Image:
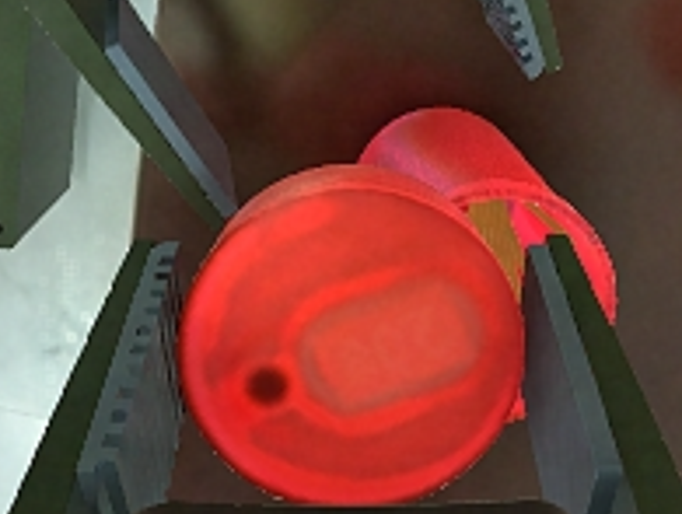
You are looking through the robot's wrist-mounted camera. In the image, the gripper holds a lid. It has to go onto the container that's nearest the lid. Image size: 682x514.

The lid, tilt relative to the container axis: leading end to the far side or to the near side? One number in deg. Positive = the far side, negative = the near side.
9
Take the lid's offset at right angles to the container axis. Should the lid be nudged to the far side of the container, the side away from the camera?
Yes
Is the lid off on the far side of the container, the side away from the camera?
No
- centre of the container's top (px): (492, 316)
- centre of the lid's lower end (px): (350, 316)
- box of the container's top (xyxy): [361, 191, 617, 426]
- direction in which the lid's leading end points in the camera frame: [0.06, -0.11, 0.99]
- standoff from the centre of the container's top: 8.5 mm
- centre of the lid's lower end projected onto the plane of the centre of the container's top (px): (349, 295)
